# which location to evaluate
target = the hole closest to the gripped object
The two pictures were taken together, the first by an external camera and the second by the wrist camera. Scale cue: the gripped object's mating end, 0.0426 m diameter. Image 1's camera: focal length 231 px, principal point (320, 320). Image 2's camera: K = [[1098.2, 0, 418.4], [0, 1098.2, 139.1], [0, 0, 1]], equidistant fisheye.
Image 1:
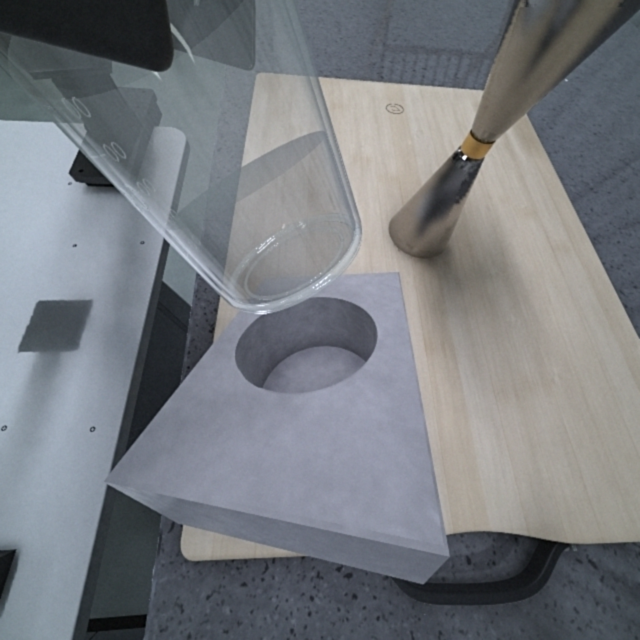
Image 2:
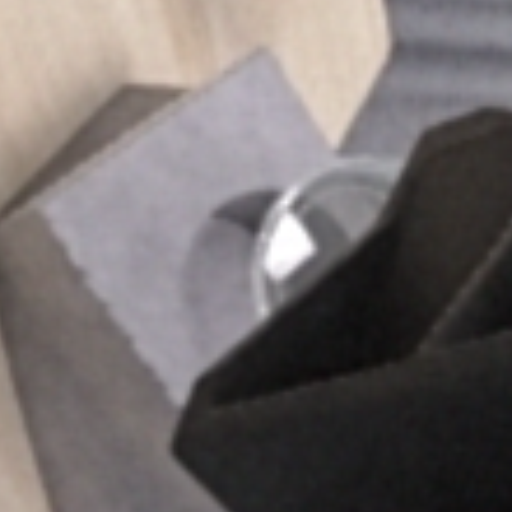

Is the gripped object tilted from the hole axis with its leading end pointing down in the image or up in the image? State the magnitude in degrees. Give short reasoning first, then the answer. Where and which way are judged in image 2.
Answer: Leading end at (346, 268)
10 mm back along its center line: (377, 276)
If it were straight, that would be at (380, 259)
The difference has a component of 15.6 px down in the image
At about 5.62 px/mm, that's 15.6 / 5.62 = 2.8 mm
Its rear end leans asin(2.8 / 10) = 16° that way, so its leading end points up in the image
Answer: 16 degrees up
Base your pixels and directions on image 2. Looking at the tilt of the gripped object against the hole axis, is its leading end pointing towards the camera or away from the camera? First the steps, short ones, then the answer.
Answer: Leading end at (346, 268)
10 mm back along its center line: (377, 276)
If it were straight, that would be at (380, 259)
The difference has a component of 5.3 px towards the camera
At about 4.25 px/mm, that's 5.3 / 4.25 = 1.2 mm
Its rear end leans asin(1.2 / 10) = 7° that way, so its leading end points away from the camera
Answer: away
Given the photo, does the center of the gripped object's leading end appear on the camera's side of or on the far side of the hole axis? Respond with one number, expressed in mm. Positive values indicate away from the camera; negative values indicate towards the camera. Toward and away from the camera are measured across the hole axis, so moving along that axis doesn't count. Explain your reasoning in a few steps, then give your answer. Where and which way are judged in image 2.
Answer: Image 2: leading end at (346, 268), hole at (283, 302)
Image 1: leading end at (293, 262), hole at (305, 333)
Let g be the gap along the axis, d the offset away from image 2's camera, and s the offset downward in image 2
s ≈ -3.2 mm
In image 2 it looks 12.8 mm out along the axis: 0.58 g + 0.81 d + 0.01 s = 12.8
In image 1 it looks 20.9 mm out along the axis: 0.78 g - 0.45 d - 0.44 s = 20.9
Solving: g = 24.2 mm, d = -1.5 mm
Answer: -1.5
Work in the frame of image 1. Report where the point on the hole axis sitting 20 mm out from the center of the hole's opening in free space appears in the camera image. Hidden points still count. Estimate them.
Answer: (292, 280)
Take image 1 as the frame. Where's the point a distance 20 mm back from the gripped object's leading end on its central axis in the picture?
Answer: (252, 192)
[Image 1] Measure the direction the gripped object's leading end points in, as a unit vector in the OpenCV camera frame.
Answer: [0.39, 0.64, 0.67]
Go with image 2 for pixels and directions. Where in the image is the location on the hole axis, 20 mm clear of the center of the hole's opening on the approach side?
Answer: (343, 287)
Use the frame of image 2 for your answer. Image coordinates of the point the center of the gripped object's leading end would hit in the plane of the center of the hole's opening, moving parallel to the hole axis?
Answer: (273, 288)
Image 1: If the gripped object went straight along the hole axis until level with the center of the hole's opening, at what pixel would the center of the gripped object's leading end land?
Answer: (307, 327)
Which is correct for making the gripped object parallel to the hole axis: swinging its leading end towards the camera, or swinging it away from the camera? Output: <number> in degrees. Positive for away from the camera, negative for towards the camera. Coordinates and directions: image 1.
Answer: -6
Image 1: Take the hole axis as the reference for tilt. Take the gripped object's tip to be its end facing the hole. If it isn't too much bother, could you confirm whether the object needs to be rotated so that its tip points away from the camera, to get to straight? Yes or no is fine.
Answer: No
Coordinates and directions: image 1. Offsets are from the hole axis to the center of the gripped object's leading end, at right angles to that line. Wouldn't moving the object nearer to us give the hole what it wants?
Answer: Yes
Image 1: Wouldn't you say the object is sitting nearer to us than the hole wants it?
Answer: No
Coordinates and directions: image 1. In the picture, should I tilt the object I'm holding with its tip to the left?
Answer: Yes
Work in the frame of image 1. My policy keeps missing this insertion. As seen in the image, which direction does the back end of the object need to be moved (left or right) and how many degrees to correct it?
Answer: Right, 17 degrees
